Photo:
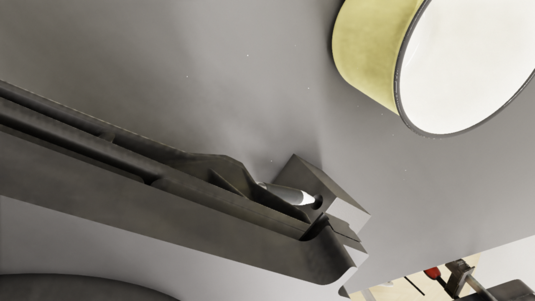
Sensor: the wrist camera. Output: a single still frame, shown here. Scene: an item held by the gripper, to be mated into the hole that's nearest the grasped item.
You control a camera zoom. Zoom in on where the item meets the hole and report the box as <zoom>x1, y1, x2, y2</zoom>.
<zoom>260, 140, 360, 240</zoom>
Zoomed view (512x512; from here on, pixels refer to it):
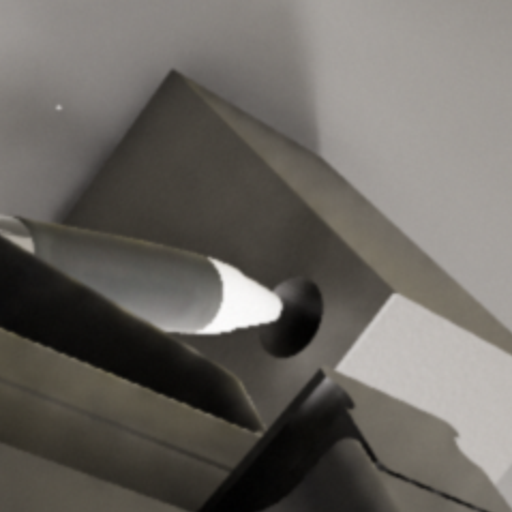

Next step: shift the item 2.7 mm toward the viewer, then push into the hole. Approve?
No. Swing the item's tail end 10 degrees toward the top of the picture and 14 degrees away from the viewer, pivoting on its leading end. Then make that move, and slide it straight in.
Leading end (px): (271, 307)
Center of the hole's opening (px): (290, 317)
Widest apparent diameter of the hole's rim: 85 px
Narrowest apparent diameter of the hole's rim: 59 px
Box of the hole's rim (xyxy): [258, 277, 322, 358]
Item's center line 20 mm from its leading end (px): (184, 291)
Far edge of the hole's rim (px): (264, 304)
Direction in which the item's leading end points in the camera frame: [0.69, 0.23, 0.68]
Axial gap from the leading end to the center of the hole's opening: 1.5 mm
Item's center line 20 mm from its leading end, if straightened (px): (170, 257)
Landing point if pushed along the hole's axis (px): (278, 311)
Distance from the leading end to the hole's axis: 2.7 mm
